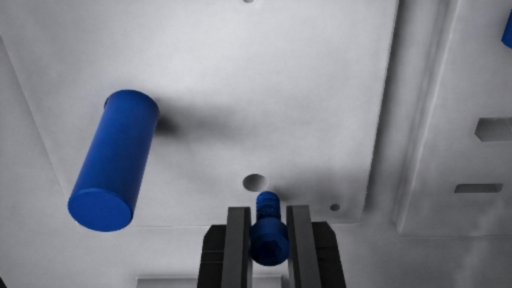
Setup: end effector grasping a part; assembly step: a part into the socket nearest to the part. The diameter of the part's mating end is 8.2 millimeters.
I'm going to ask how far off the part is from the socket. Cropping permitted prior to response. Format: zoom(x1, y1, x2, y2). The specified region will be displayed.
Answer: zoom(210, 138, 360, 288)
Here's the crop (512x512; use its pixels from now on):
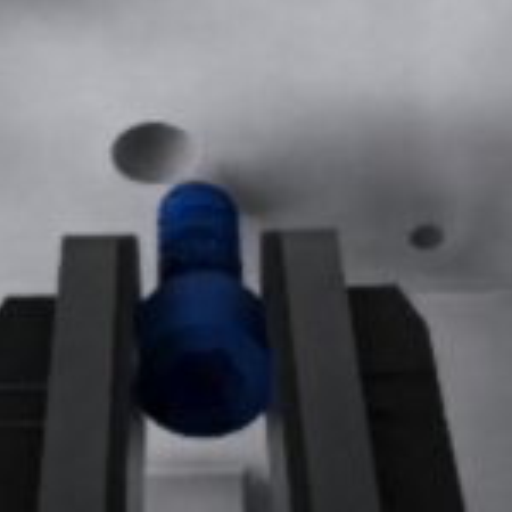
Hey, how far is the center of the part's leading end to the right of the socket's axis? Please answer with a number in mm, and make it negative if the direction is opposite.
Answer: 4
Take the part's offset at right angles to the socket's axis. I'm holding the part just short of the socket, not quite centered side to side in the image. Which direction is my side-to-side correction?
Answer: Leftward.
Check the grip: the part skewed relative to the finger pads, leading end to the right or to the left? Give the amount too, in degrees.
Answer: 0°
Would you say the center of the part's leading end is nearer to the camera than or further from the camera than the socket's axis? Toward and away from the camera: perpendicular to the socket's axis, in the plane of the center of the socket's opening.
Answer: Further
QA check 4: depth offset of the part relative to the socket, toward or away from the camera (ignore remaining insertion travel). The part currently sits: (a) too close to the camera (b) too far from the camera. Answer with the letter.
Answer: b
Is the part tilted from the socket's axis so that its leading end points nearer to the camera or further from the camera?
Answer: Further
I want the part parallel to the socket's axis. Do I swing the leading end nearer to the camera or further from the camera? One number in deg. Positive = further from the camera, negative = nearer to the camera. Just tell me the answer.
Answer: -15
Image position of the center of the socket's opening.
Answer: [155, 154]
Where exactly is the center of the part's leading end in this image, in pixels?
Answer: [197, 213]
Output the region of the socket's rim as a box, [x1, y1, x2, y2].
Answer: [112, 124, 198, 184]
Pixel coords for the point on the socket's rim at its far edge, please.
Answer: [156, 184]
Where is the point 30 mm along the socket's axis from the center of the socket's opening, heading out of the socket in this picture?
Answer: [154, 390]
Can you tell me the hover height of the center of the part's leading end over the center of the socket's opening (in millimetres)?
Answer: 4 mm
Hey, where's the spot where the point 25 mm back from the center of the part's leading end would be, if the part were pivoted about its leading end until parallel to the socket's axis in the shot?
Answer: [202, 413]
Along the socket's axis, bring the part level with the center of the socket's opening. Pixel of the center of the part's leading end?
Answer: [197, 182]
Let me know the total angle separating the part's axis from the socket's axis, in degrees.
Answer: 15°
